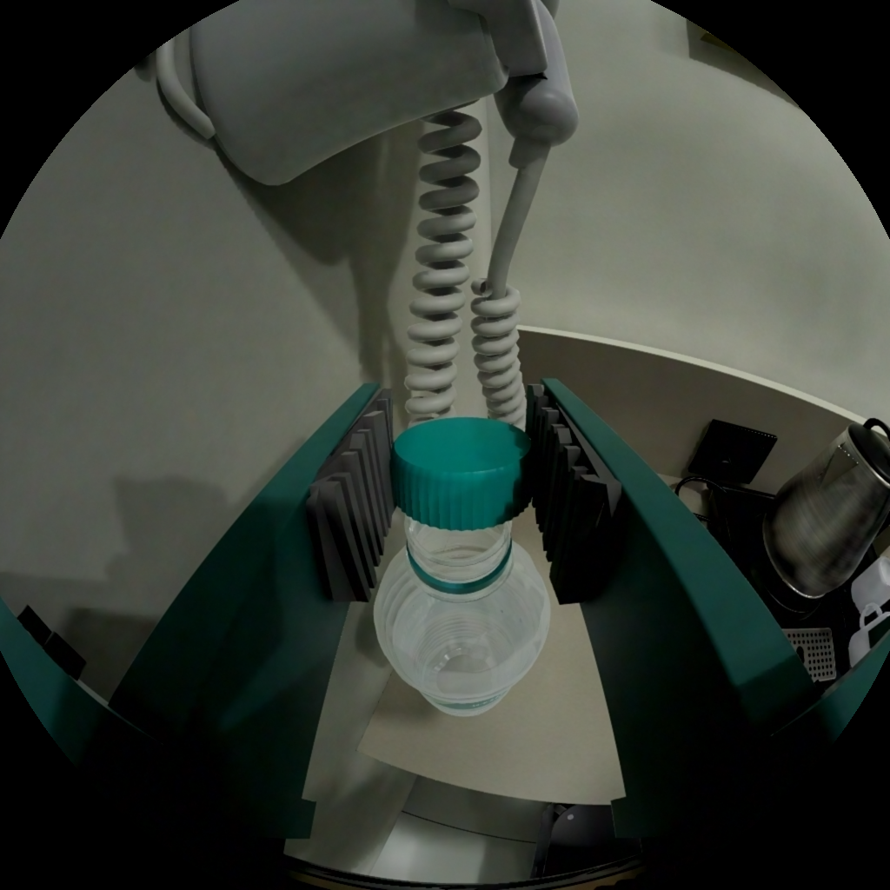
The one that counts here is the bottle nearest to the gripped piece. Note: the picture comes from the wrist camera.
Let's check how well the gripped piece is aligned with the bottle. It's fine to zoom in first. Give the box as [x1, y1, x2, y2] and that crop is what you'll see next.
[370, 430, 620, 680]
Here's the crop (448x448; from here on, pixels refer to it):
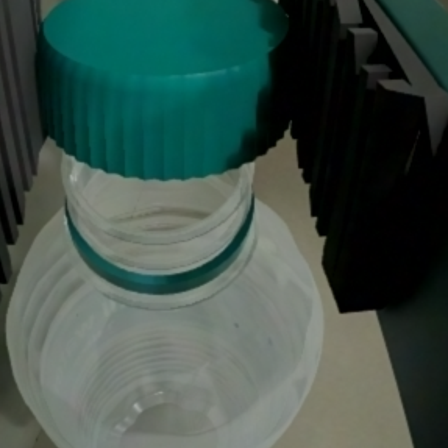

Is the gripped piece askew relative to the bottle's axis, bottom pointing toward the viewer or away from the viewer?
toward

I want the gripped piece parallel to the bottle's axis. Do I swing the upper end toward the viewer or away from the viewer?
toward

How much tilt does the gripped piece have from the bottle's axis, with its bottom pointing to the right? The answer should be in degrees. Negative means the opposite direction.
-1

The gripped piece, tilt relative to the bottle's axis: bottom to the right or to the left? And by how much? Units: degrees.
left, 1°
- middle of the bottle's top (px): (157, 155)
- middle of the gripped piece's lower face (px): (167, 103)
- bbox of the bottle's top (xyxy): [60, 84, 254, 242]
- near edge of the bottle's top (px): (159, 242)
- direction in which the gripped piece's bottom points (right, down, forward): [0.04, 0.91, 0.41]
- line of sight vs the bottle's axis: 36°
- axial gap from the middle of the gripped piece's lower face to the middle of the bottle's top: 12 mm
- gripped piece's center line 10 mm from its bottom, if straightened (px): (165, 46)
